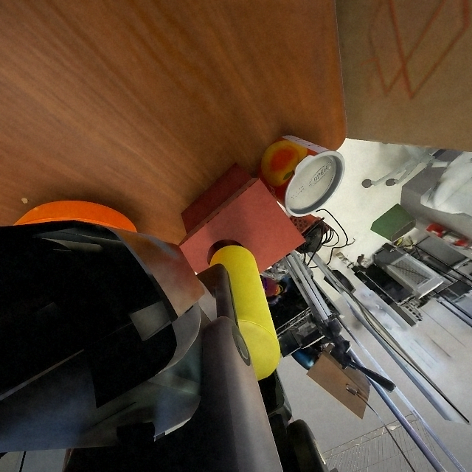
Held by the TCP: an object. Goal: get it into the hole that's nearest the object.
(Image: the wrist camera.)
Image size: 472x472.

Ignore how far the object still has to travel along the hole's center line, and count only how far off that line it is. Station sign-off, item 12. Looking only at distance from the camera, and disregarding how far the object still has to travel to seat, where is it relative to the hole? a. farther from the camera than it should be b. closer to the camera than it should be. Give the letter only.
b

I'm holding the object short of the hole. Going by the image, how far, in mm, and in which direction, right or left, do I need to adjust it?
4 mm, left

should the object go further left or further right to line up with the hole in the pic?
further left

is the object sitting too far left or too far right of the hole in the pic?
too far right
